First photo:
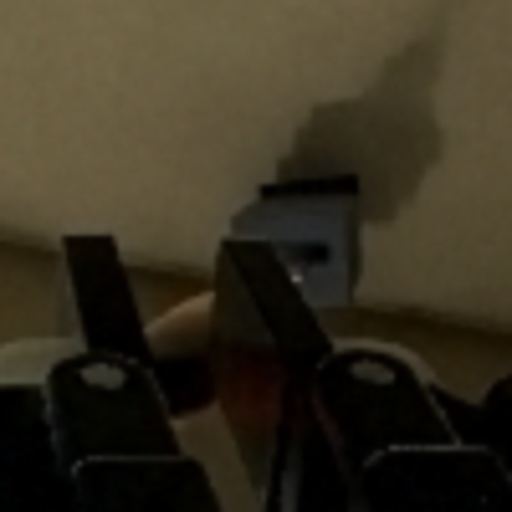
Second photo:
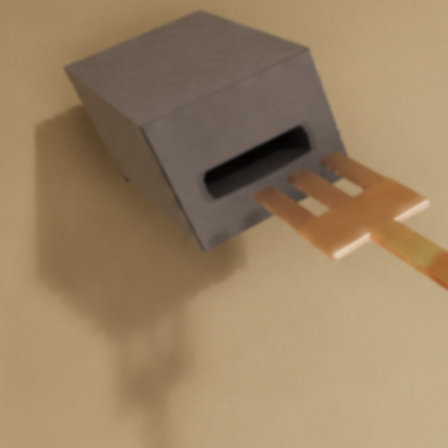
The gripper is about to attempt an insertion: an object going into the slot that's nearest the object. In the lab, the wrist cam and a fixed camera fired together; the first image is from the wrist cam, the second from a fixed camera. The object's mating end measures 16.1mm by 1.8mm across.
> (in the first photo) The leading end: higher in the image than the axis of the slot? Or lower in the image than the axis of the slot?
Lower
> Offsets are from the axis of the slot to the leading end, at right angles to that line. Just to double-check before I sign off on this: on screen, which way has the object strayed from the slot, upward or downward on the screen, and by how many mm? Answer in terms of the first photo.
Downward, 1 mm
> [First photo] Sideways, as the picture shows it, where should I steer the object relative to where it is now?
Further right
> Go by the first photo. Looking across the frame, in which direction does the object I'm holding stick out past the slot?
To the left.
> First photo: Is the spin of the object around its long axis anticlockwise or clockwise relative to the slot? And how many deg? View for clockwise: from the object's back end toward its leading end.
0°
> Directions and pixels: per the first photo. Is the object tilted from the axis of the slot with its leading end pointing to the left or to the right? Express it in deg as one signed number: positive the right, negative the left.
1
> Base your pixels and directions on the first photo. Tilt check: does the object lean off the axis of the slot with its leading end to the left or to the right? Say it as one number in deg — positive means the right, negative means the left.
1
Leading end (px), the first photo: (281, 264)
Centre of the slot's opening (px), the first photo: (291, 253)
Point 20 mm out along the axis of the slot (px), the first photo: (282, 264)
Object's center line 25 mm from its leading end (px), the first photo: (266, 279)
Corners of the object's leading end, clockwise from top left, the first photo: (250, 262), (311, 261), (311, 266), (251, 267)
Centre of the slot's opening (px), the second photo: (258, 162)
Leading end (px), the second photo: (295, 174)
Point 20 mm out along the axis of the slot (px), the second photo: (310, 195)
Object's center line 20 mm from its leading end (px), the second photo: (358, 211)
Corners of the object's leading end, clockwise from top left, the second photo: (251, 193), (335, 149), (337, 156), (254, 200)
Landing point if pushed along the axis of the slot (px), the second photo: (263, 154)
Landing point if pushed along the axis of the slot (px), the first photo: (287, 257)
